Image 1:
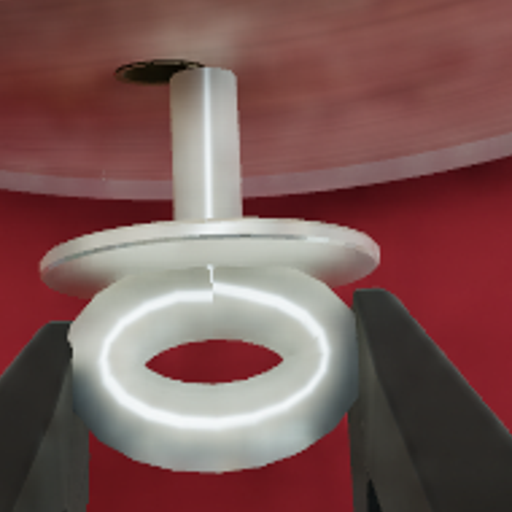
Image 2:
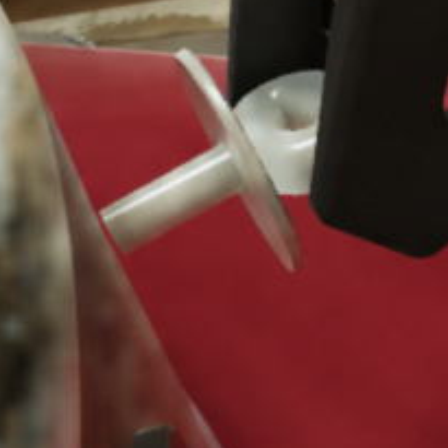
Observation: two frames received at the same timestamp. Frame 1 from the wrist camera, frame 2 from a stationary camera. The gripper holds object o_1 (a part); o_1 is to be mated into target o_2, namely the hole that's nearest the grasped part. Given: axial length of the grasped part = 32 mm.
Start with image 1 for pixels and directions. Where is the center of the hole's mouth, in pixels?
[160, 75]
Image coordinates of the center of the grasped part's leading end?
[202, 78]
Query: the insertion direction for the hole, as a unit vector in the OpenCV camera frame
[-0.06, -0.95, 0.31]
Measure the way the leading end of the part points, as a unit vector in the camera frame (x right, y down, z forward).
[-0.05, -0.92, 0.40]
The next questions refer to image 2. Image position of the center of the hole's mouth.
[116, 266]
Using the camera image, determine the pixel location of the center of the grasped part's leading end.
[111, 233]
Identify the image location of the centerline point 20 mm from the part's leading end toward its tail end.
[271, 144]
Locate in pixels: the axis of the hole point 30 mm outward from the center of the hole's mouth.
[368, 151]
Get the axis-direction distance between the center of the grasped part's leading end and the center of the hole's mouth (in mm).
1 mm
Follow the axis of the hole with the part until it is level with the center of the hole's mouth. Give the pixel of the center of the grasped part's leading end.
[103, 236]
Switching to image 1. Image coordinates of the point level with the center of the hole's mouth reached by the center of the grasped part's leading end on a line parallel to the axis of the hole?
[202, 67]
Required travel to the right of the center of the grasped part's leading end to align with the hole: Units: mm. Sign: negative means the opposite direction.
-4
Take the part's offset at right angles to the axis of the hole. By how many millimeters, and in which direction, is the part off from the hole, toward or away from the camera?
2 mm toward the camera
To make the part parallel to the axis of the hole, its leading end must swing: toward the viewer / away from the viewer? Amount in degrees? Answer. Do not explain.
toward, 5°
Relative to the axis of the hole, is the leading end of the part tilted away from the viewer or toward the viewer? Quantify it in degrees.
away, 5°
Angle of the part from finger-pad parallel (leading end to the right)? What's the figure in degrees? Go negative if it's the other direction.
-2
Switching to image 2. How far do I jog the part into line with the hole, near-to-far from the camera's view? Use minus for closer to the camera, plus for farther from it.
-2 mm
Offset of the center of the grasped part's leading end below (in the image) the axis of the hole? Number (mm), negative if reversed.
-3
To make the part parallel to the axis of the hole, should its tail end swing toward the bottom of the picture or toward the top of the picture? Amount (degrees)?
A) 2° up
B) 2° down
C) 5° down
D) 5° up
C
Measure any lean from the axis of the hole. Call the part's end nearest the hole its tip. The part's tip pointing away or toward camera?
away
